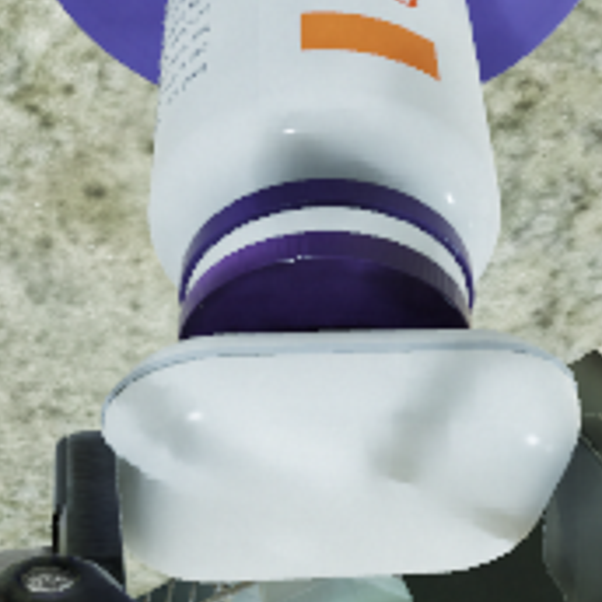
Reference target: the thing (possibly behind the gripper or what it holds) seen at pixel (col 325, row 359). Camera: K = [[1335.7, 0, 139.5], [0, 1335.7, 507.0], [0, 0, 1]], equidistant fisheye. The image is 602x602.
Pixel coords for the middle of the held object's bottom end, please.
[330, 401]
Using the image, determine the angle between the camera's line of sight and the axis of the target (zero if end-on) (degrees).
51.7 degrees
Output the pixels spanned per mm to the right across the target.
7.7
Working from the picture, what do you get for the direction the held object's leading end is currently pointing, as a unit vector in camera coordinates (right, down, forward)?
[-0.04, -0.88, 0.48]
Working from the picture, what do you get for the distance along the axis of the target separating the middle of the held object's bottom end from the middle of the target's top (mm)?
3 mm
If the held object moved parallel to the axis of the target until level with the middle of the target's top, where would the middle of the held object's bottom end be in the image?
[329, 383]
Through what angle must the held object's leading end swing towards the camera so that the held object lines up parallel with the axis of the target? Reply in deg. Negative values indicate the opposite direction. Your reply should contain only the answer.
-3.9
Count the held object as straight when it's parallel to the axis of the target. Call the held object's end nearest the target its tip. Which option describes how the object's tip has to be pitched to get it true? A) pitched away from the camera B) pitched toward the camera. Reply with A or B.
A
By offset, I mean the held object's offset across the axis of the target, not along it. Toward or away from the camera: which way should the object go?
Toward the camera
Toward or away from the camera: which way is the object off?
Away from the camera
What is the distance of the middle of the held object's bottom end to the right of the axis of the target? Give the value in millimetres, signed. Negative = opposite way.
0
